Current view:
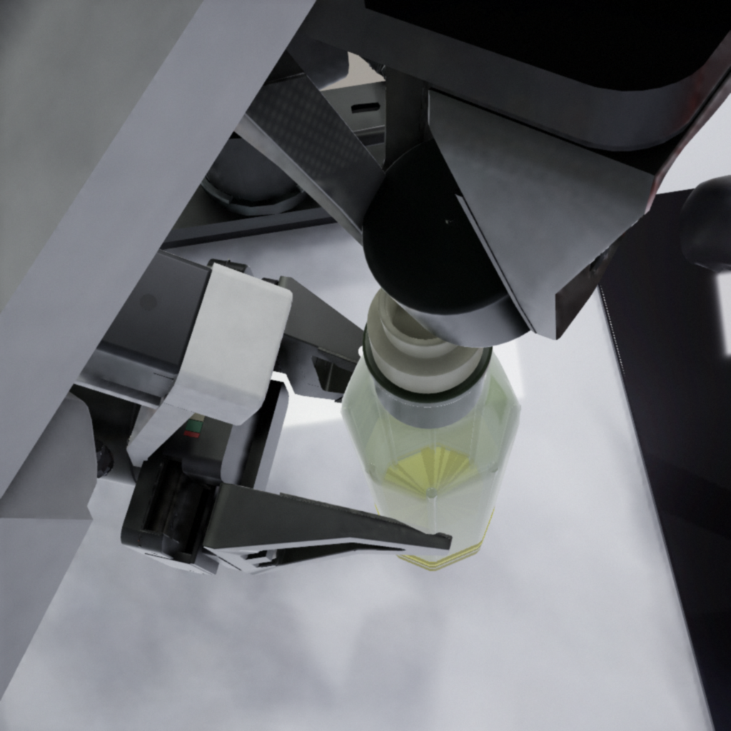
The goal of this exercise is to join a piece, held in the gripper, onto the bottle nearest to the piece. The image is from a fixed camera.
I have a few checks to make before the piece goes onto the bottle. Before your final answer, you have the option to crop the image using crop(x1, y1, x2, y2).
crop(320, 170, 650, 500)
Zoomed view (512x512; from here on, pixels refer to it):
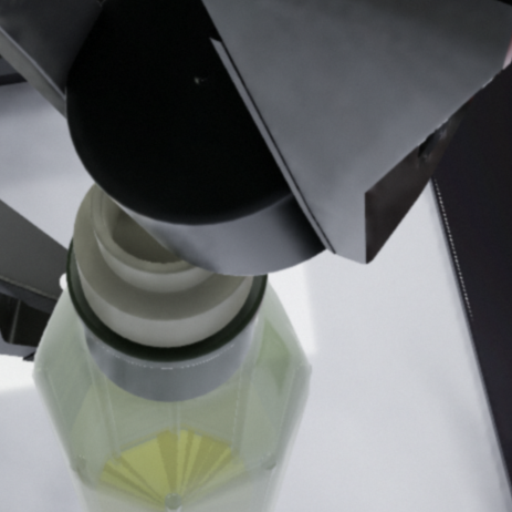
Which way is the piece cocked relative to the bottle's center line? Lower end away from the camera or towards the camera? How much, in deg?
away, 8°
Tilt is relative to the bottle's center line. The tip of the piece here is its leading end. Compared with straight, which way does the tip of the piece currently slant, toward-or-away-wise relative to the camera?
Away from the camera
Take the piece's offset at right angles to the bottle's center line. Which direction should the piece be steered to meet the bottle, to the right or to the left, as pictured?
It should be steered to the left.
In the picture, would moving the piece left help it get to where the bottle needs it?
Yes
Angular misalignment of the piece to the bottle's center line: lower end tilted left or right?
right
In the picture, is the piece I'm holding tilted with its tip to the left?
No
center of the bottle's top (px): [164, 204]
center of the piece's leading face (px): [252, 149]
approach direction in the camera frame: [0.07, 0.35, 0.93]
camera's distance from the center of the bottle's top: 16.5 cm
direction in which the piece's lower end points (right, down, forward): [0.35, 0.22, 0.91]
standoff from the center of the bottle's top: 0.0154 m
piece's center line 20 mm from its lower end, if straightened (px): [264, 58]
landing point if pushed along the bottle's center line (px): [245, 206]
